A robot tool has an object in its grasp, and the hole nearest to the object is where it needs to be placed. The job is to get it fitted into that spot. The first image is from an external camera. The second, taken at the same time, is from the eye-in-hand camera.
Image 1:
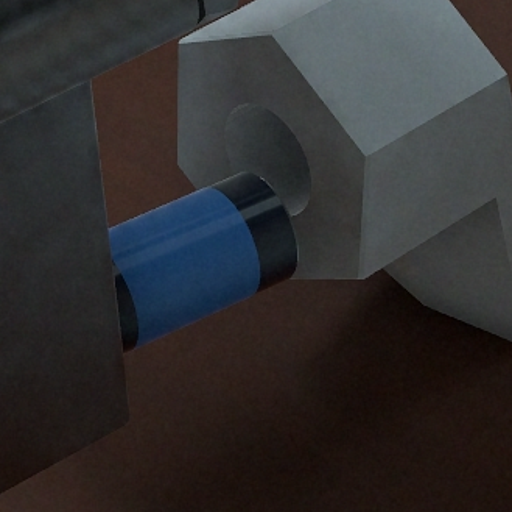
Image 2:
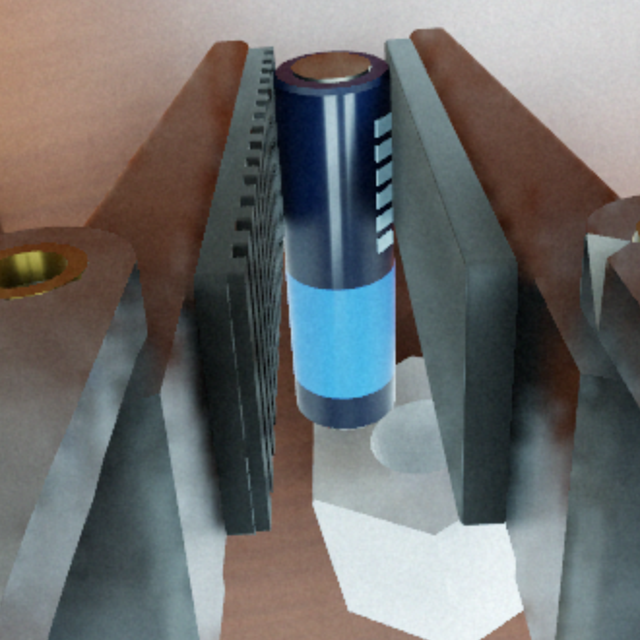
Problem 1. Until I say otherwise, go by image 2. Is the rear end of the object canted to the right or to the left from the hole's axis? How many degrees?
Right, 10°
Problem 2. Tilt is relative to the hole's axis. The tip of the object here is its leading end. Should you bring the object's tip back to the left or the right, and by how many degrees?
The right, 10°
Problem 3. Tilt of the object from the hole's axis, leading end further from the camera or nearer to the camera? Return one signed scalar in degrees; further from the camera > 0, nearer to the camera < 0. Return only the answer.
-1
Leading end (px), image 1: [277, 220]
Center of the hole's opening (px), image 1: [267, 160]
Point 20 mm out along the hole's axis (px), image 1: [148, 227]
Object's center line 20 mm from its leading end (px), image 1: [137, 282]
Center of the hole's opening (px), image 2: [422, 435]
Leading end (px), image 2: [346, 407]
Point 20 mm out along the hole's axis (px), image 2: [398, 328]
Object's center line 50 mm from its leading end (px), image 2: [331, 67]
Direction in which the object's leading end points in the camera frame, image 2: [0.06, 0.84, 0.54]
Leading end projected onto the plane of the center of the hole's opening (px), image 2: [357, 446]
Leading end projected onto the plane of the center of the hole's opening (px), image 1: [323, 193]
